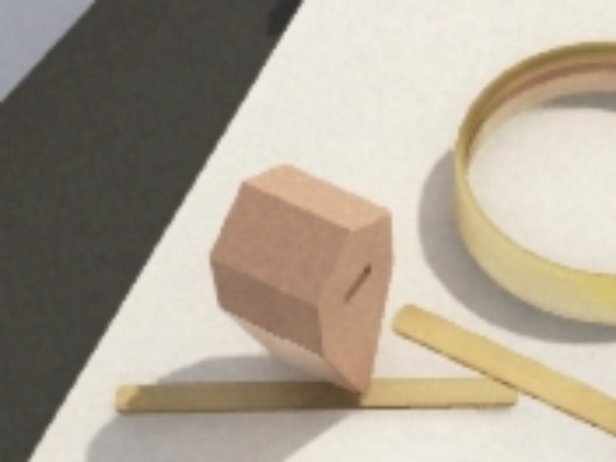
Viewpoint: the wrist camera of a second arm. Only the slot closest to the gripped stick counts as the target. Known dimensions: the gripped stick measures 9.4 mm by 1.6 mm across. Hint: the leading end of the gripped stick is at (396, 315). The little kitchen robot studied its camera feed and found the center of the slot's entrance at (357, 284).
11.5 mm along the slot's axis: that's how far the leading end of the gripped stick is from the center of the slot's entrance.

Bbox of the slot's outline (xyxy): [344, 262, 370, 306]
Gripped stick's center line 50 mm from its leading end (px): (568, 395)
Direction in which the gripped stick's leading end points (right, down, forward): [-0.85, -0.45, 0.27]
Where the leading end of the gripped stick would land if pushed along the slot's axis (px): (358, 297)
